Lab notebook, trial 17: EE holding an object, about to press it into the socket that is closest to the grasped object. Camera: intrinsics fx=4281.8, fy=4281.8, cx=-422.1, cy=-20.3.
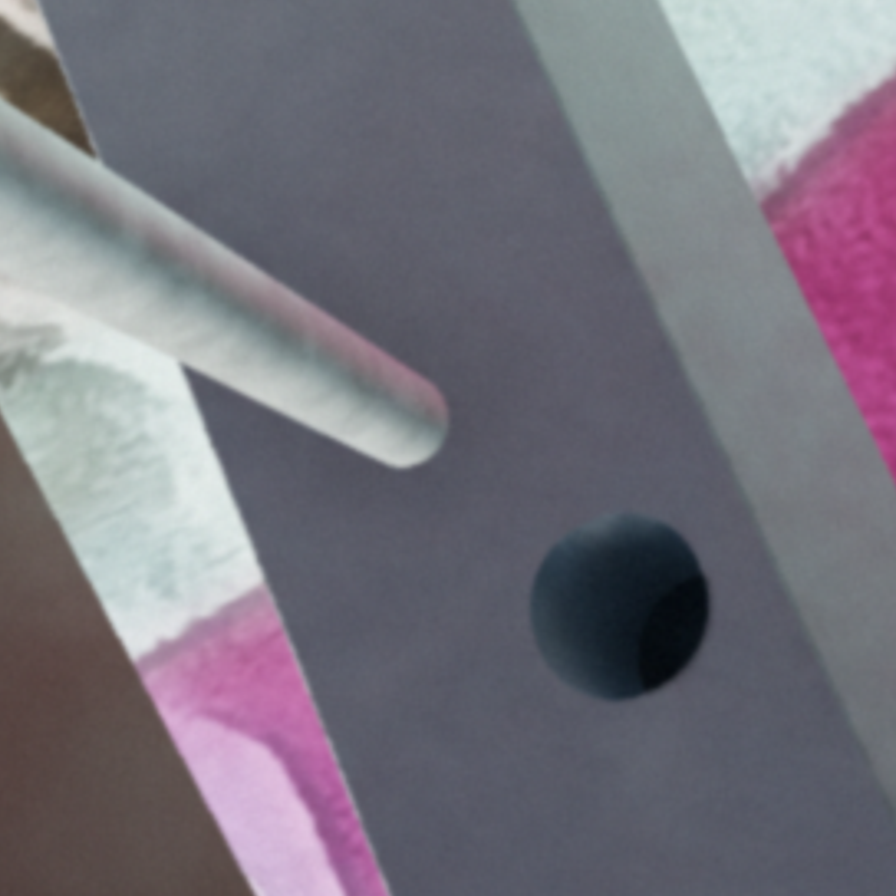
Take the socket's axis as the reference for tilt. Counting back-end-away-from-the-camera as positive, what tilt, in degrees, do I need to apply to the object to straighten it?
10 degrees

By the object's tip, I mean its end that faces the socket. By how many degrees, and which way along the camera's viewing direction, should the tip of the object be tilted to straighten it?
10° toward the camera

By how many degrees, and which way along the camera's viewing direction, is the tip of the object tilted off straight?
10° away from the camera

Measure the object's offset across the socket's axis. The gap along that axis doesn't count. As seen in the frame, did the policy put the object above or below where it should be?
Above

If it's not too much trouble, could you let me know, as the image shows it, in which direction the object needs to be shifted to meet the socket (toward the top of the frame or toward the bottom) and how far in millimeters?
Toward the bottom of the frame, 3.7 mm

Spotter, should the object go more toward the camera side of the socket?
No
